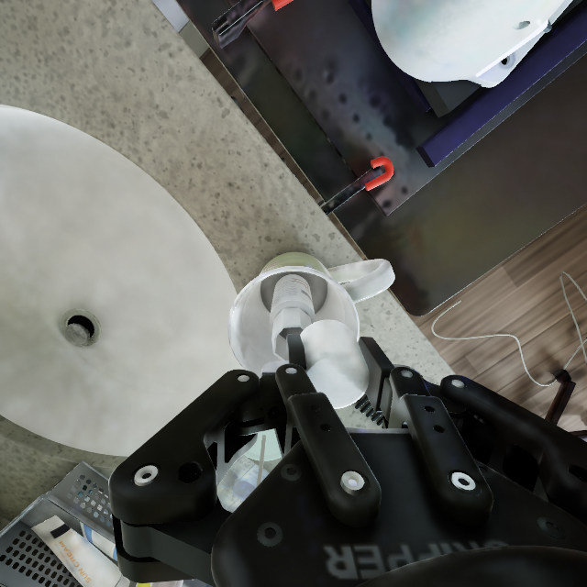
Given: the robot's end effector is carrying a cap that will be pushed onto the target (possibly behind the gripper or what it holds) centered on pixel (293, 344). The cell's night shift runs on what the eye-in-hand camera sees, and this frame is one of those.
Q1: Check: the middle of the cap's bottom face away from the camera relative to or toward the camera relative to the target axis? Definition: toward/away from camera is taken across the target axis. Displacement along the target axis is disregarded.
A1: toward
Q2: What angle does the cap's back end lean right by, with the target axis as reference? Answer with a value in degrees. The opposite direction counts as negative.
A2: 1
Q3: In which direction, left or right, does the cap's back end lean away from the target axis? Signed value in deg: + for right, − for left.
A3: 1
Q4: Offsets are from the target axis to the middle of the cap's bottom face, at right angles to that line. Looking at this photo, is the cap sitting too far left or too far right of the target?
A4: It's sitting too far right.
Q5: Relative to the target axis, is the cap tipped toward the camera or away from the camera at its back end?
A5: away
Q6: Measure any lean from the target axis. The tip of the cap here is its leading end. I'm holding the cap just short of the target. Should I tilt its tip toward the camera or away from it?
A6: Away from the camera.
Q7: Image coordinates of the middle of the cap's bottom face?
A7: (326, 345)
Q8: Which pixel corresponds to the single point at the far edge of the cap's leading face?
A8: (328, 371)
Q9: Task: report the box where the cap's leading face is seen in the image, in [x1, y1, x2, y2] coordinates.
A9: [296, 318, 355, 371]
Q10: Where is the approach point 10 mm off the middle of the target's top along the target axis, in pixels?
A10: (293, 351)
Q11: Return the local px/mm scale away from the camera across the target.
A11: 1.4
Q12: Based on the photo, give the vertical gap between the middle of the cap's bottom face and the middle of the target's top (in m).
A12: 0.023 m
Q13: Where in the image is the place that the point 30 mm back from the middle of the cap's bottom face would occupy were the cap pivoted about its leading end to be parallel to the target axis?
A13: (333, 374)
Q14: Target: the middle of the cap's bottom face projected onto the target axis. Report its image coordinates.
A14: (293, 362)
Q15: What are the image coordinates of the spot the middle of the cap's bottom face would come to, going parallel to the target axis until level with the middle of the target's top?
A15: (322, 329)
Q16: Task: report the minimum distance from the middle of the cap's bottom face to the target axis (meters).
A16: 0.021 m
